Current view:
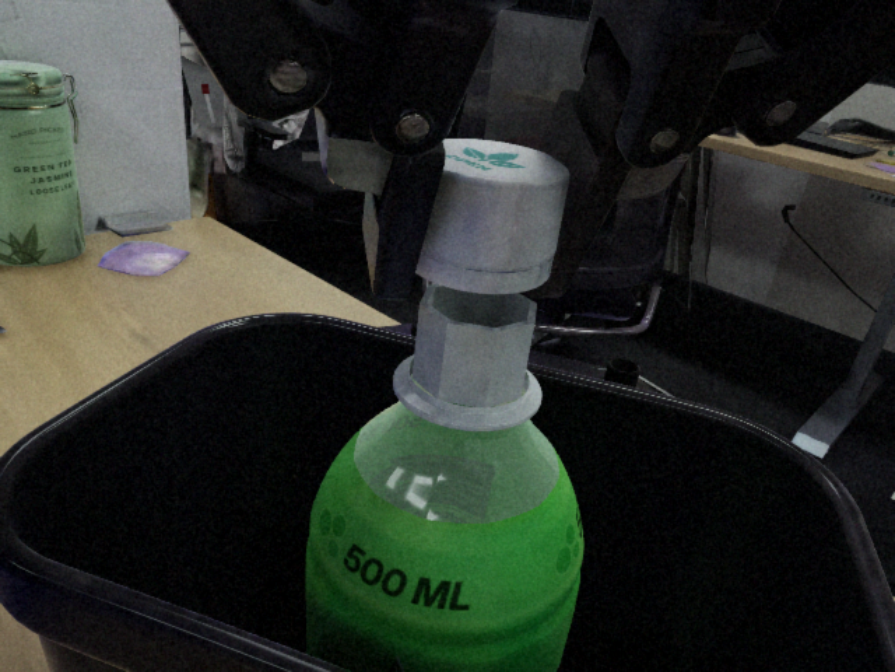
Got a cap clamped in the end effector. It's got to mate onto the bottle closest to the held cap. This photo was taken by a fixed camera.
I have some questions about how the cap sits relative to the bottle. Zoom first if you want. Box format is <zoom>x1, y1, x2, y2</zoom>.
<zoom>350, 110, 630, 390</zoom>
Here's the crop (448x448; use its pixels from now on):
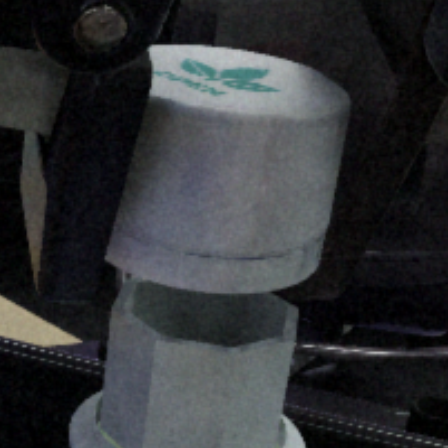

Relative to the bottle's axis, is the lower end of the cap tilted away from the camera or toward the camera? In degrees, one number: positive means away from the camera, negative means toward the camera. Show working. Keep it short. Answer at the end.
If it were straight, the cap would be seen about 70° from end-on
It's seen about 67° from end-on
Its top leans 70 - 67 = 3° toward the camera, so its lower end points away from the camera
Final answer: +3

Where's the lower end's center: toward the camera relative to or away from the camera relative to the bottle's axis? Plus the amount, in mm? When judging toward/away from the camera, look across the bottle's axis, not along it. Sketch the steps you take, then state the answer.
Lower end at (203,242), bottle at (207,308)
Gap along the axis ≈ 7.7 mm
Pushed straight on, it lands at (195,298)
Its miss has a component of 7.6 px away from the camera
Scale that way ≈ 3.18 px/mm
Offset = 7.6 / 3.18 = 2.4 mm
Final answer: 2.4 mm away

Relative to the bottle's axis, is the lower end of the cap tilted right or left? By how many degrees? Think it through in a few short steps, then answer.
Lower end at (203,242)
20 mm back along its center line: (225,82)
If it were straight, that would be at (225,80)
The difference has a component of 0.7 px right
At about 8.64 px/mm, that's 0.7 / 8.64 = 0.1 mm
Its top leans asin(0.1 / 20) = 0° that way
Final answer: 0 deg

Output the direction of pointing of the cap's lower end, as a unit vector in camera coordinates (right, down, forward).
[-0.11, 0.87, 0.49]

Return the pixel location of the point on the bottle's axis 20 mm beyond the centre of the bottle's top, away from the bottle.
(229,153)
